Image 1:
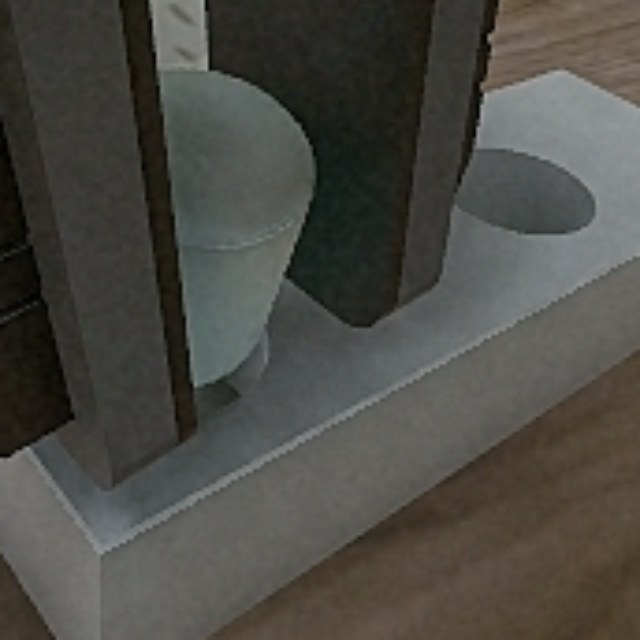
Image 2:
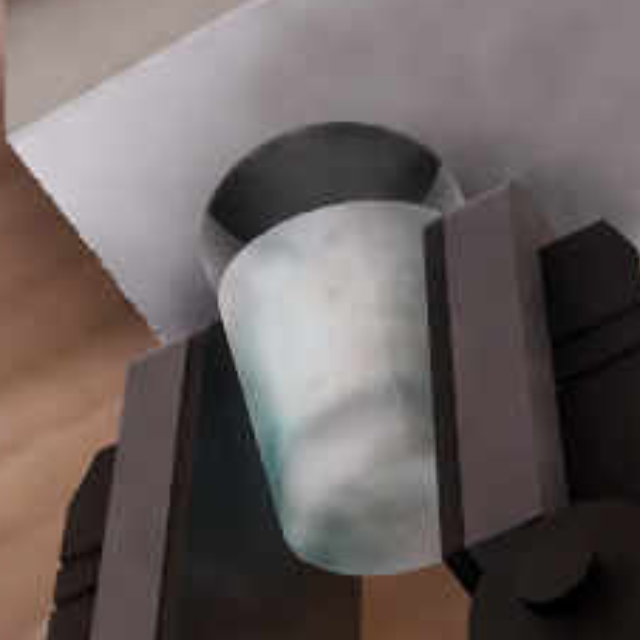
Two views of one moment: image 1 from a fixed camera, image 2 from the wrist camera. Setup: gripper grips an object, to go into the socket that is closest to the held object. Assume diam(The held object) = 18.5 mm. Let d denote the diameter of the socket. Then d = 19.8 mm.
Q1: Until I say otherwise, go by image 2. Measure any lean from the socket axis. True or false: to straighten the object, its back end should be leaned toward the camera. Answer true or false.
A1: true
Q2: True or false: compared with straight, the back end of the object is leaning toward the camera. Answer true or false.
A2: false
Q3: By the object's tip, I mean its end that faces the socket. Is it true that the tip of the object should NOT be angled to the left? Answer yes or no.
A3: yes
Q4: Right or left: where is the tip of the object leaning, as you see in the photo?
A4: left
